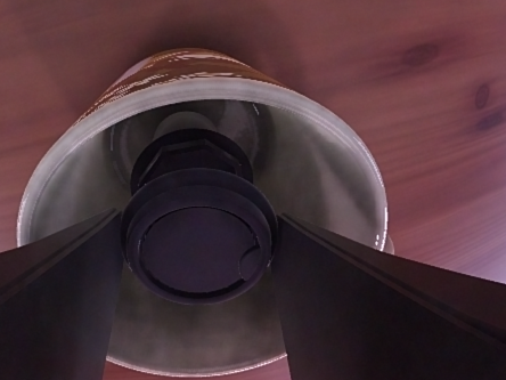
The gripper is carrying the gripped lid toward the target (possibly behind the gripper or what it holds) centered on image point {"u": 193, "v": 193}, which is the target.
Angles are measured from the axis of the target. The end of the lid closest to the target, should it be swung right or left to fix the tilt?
It should be swung left.

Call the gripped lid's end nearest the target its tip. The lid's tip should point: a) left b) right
a

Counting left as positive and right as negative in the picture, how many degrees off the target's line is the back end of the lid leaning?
4°
